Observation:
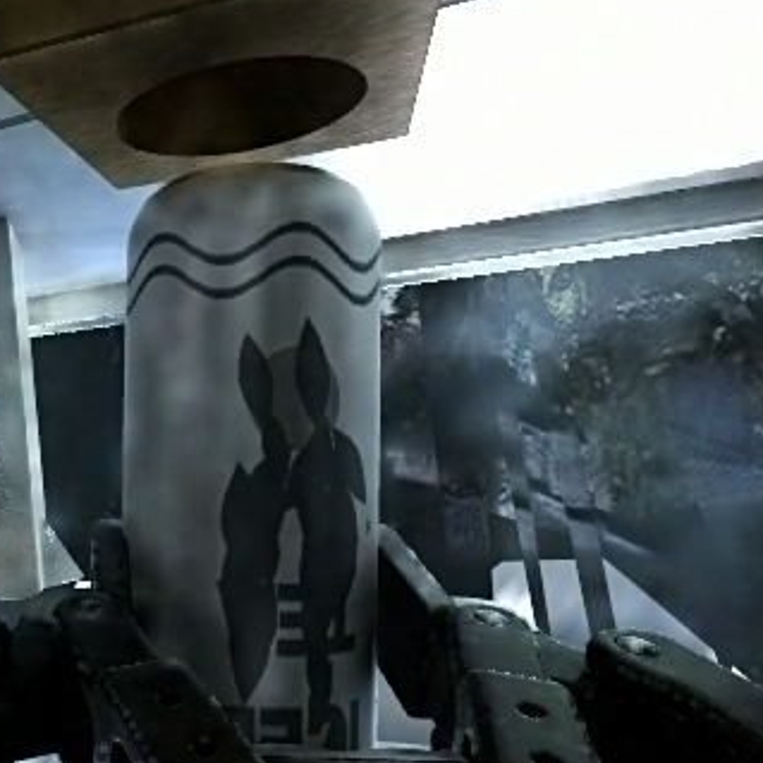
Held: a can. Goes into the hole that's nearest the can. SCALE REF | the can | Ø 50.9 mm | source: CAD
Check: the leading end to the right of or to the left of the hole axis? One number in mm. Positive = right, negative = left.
1

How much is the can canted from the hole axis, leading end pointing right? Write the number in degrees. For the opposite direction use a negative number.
6

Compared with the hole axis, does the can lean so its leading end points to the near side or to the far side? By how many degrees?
Far side, 3°
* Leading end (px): (250, 194)
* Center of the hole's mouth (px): (236, 114)
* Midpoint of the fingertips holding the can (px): (235, 560)
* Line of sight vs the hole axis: 70°
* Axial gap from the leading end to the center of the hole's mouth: 17 mm
